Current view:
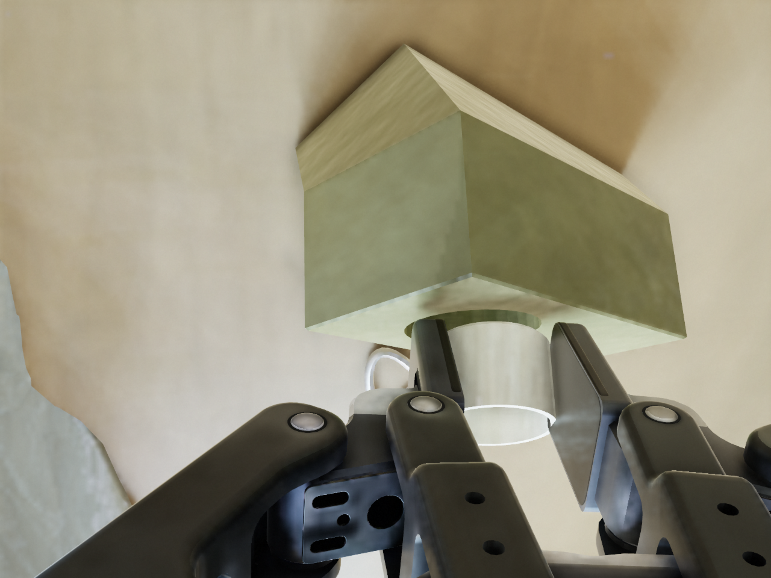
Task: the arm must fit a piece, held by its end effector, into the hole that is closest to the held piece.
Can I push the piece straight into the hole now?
Not yet. Tilt the piece's rear end 11° further from the camera, pivoting on its leading end. Move the piece 4 mm to the left and 10 mm further from the camera. Then slide it straight in.
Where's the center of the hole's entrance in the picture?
[472, 328]
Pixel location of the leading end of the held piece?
[489, 345]
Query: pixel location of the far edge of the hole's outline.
[474, 343]
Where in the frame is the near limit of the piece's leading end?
[488, 319]
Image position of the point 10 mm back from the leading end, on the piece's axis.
[491, 388]
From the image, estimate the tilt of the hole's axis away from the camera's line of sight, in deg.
76
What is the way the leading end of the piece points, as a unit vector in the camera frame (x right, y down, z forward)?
[0.01, -0.88, 0.48]
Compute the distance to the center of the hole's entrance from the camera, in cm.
18.8 cm
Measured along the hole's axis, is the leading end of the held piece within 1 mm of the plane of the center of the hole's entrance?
No
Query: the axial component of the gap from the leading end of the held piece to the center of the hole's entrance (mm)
7
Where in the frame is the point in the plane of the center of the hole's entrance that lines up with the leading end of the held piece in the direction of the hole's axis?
[487, 316]
